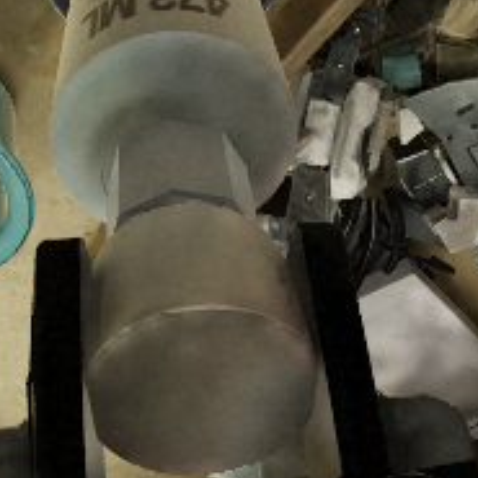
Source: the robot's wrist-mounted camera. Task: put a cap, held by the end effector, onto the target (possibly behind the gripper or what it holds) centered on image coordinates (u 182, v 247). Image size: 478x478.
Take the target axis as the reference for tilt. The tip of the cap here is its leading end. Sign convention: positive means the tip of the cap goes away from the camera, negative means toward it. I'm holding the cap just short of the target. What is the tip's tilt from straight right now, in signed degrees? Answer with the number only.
12
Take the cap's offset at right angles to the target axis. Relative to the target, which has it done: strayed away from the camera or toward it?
toward
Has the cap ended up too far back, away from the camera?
No
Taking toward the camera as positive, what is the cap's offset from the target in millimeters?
1.6 mm
